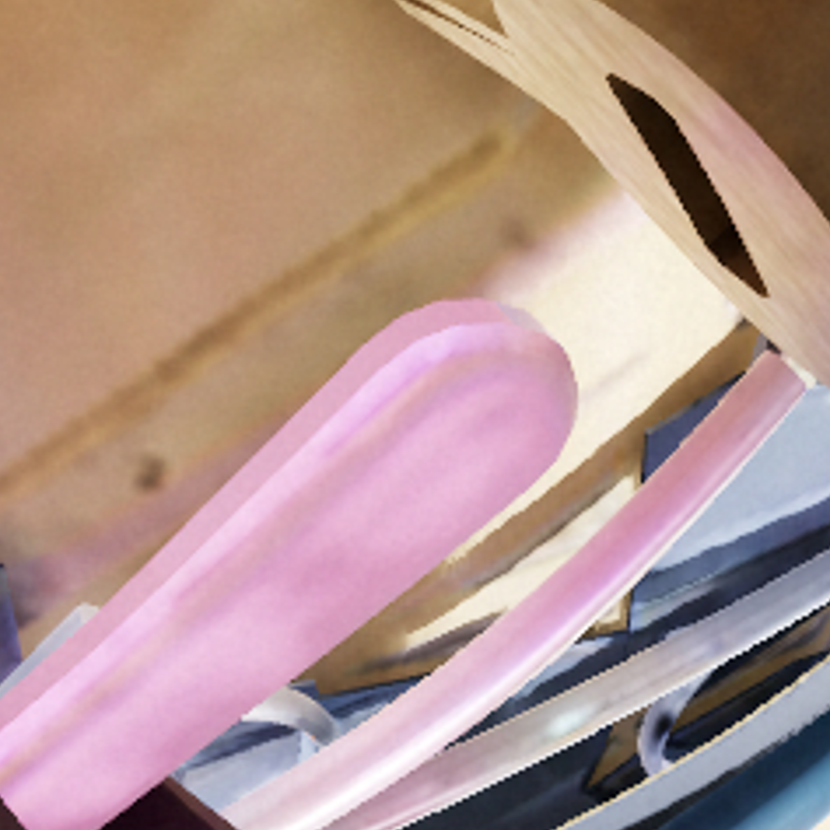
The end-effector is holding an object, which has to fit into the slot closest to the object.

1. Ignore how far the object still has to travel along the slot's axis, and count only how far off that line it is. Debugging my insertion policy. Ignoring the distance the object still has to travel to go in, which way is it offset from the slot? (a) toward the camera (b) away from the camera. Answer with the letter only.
b
